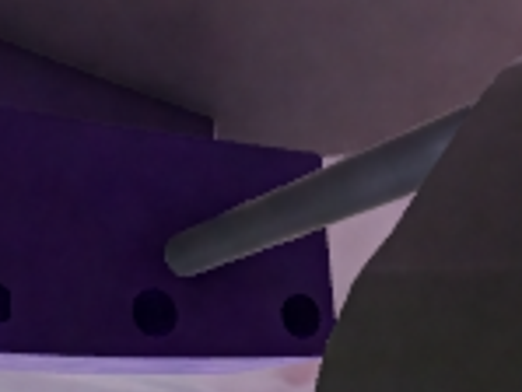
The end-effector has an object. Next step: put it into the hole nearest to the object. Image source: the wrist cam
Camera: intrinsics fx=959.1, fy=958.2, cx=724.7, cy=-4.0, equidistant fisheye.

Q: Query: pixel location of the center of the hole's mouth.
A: (154,312)

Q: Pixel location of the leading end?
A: (181,255)

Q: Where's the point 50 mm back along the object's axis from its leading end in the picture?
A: (318,200)

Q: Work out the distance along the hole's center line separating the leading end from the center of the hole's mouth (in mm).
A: 8.9 mm

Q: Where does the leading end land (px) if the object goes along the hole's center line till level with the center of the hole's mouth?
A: (164,262)

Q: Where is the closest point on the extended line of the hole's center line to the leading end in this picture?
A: (172,307)

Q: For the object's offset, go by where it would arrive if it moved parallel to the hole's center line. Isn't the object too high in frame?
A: Yes

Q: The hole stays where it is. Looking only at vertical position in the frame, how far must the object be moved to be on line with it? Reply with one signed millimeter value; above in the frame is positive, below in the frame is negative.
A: -8.3 mm

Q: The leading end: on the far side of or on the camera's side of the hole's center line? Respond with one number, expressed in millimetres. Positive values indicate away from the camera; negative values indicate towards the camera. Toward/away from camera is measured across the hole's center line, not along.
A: +5.9
